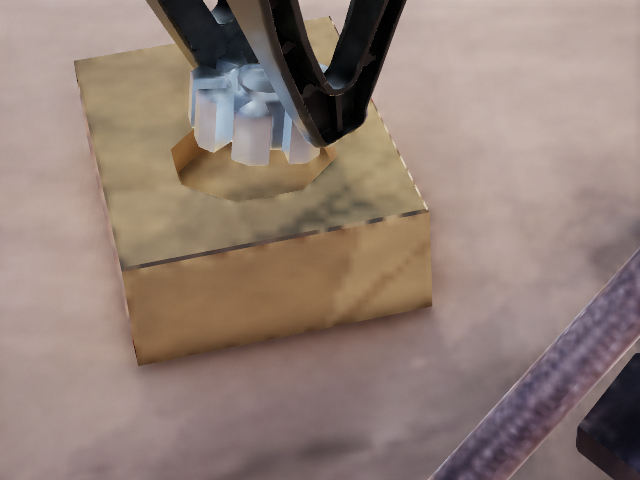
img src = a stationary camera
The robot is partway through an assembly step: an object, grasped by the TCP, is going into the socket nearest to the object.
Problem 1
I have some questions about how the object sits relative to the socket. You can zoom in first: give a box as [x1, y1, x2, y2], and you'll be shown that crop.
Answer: [70, 0, 430, 360]
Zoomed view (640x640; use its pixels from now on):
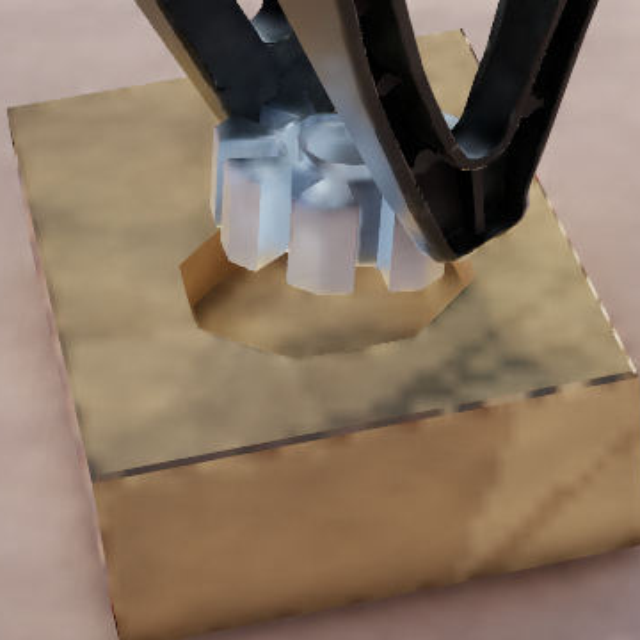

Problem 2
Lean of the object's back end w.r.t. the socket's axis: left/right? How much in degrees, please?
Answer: 9° right

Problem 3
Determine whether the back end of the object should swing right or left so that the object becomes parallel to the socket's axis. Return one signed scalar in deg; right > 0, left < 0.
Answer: -9

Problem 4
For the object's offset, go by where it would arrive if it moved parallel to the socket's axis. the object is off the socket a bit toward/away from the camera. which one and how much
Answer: toward, 7.8 mm

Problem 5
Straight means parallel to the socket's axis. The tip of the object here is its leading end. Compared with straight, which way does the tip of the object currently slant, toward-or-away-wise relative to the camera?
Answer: Toward the camera

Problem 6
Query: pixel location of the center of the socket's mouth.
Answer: [326, 270]

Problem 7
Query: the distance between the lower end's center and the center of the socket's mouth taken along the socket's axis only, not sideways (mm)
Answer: 10.4

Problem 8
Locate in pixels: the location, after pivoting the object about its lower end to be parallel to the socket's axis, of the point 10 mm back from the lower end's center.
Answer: [336, 162]

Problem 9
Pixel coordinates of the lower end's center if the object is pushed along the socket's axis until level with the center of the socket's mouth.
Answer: [350, 303]

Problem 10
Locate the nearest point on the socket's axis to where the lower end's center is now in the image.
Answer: [318, 200]

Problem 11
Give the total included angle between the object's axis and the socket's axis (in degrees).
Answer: 10
